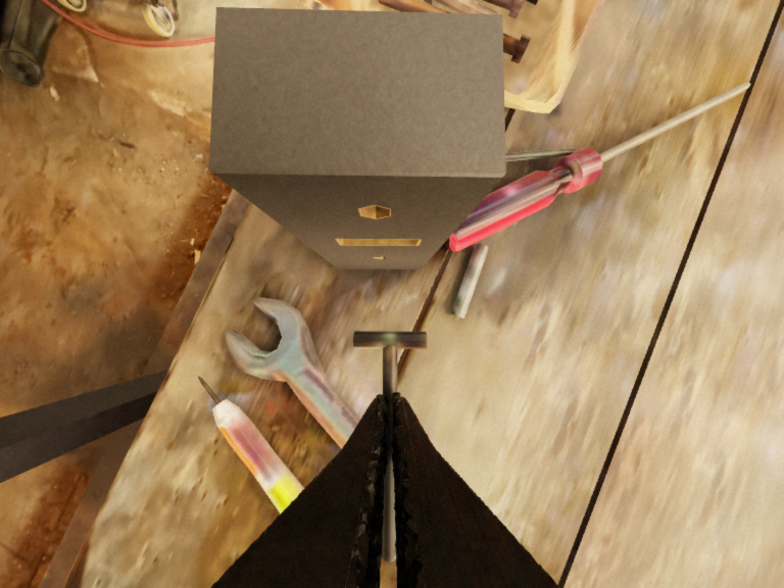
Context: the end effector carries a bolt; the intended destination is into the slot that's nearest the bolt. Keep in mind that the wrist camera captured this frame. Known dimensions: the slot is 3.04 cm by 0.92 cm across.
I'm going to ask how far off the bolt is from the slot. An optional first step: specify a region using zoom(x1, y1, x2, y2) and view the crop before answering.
zoom(230, 148, 670, 588)
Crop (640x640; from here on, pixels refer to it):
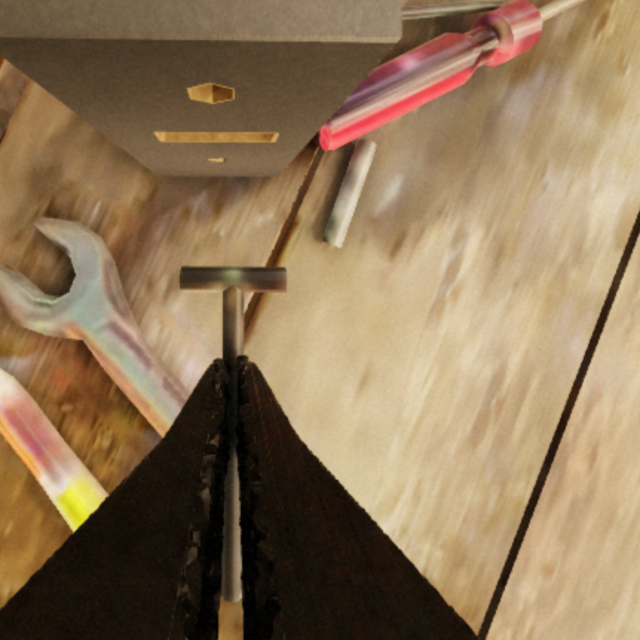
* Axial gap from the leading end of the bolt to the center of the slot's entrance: 0.035 m
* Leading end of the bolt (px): [233, 266]
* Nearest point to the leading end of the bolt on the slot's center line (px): [216, 266]

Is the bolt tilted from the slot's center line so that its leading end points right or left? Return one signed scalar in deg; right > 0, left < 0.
0.1
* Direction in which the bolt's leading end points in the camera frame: [0.00, -1.00, 0.09]
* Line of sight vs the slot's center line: 74.9°
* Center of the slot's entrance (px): [217, 137]

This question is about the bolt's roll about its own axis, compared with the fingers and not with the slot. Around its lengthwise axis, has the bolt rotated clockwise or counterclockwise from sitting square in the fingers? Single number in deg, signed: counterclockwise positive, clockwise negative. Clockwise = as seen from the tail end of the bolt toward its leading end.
0.2

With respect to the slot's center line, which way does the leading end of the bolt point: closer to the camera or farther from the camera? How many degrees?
2.1° farther
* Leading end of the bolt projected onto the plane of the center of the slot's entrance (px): [234, 137]
